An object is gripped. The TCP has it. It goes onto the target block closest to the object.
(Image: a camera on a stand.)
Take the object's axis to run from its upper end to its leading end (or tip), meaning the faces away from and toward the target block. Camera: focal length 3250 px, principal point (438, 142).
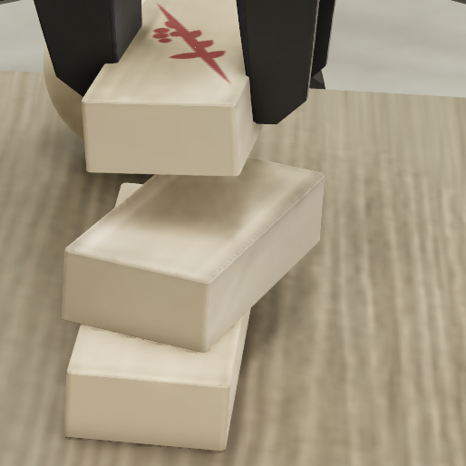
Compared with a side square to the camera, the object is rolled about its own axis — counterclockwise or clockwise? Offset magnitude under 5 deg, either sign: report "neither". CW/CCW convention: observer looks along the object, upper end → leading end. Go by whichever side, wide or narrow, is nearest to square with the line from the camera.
Clockwise
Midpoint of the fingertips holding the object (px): (191, 89)
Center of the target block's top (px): (199, 208)
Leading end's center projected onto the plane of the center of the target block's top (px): (190, 178)
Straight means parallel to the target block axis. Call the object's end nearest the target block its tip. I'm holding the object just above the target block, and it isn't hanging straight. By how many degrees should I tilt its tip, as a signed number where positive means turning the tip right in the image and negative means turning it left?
-7°
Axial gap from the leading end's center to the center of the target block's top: 13 mm
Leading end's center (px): (195, 114)
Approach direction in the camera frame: [-0.09, 0.93, 0.36]
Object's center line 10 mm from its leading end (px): (192, 65)
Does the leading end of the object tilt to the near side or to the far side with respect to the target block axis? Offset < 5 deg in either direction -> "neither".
neither
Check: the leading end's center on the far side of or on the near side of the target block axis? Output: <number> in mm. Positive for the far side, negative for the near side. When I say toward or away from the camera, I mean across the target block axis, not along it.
15
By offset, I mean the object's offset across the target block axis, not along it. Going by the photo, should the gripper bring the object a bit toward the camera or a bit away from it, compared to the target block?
A bit toward the camera, 15 mm.
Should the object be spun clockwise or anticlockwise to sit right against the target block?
clockwise
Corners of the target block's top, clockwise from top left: (60, 247), (189, 142), (328, 172), (210, 281)
